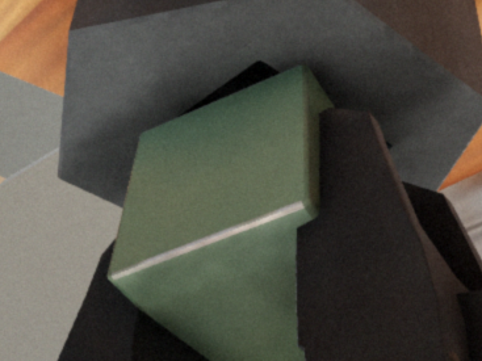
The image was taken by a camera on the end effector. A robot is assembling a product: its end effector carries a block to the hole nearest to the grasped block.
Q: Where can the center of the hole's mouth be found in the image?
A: (264, 146)
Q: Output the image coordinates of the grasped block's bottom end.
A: (267, 160)
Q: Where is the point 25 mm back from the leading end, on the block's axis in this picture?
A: (262, 287)
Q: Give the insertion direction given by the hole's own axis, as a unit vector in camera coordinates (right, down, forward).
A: [0.00, -0.74, 0.68]
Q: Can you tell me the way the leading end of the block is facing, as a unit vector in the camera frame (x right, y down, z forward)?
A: [-0.02, -0.58, 0.81]
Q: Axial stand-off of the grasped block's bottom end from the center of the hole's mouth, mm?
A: 4.5 mm
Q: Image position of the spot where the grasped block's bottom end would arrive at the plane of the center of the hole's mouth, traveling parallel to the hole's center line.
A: (268, 137)
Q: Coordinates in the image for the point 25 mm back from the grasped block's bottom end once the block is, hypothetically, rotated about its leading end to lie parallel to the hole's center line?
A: (261, 307)
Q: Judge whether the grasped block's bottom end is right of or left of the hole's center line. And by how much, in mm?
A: Right, 0.6 mm
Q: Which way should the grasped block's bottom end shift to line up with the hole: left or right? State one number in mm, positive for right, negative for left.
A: -0.6
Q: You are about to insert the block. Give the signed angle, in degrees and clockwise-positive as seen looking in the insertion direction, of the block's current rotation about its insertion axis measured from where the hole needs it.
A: +17.6°
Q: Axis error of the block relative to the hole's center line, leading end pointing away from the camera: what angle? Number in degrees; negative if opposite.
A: +11.6
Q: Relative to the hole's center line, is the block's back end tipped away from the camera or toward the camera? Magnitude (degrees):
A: Toward, 11.6°
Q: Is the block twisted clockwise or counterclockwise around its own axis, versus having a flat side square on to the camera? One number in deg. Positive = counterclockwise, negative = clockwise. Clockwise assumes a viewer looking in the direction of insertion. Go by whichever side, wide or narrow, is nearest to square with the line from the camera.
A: +30.9
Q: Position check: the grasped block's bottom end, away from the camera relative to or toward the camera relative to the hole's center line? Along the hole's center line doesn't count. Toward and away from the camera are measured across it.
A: Toward
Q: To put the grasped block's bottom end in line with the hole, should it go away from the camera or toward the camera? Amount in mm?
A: Away, 2.5 mm
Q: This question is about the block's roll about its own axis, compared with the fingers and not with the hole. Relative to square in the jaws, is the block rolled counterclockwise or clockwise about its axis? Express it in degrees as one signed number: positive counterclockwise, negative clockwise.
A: -8.4
